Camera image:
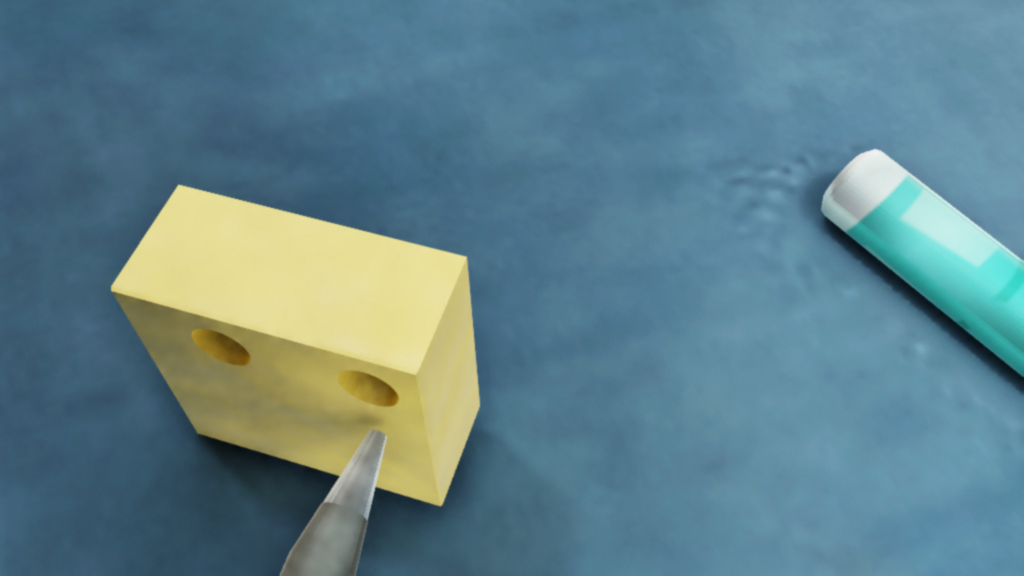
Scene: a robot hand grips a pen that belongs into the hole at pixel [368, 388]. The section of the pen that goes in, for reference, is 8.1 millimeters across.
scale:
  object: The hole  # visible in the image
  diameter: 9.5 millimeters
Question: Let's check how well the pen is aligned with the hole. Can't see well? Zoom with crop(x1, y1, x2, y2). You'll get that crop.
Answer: crop(280, 286, 570, 576)
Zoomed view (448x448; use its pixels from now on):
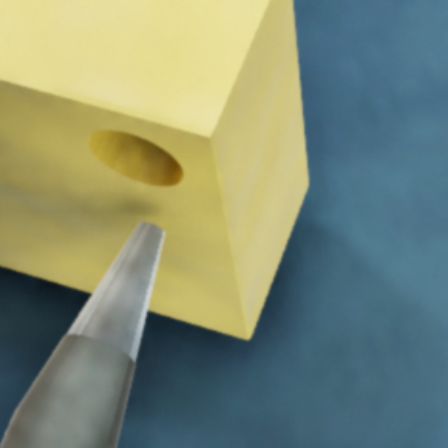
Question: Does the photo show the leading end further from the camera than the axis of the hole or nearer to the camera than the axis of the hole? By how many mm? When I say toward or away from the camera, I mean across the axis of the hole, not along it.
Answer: further, 8.0 mm
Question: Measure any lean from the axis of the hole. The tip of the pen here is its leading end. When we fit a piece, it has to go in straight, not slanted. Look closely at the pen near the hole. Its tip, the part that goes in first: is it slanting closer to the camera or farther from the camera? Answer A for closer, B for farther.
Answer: A
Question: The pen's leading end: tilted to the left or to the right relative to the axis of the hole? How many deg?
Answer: left, 0.5 degrees
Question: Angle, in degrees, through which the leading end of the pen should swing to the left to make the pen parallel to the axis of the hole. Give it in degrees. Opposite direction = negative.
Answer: -0.5
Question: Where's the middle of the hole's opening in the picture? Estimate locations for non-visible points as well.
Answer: [136, 158]
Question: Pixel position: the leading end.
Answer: [151, 228]
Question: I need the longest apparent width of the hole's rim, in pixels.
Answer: 102 px
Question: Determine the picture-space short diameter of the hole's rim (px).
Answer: 42 px
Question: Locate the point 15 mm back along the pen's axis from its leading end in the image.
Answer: [90, 371]
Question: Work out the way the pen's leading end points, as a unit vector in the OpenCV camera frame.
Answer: [0.30, -0.80, 0.51]
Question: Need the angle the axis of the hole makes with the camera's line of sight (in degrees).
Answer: 65.8 degrees
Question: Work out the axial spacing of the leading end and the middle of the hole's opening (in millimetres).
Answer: 2.5 mm
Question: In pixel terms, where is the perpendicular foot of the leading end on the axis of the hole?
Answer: [125, 181]
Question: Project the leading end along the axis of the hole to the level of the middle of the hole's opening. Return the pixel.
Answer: [161, 206]
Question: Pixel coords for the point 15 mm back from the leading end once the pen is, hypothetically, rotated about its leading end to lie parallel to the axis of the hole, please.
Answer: [90, 370]
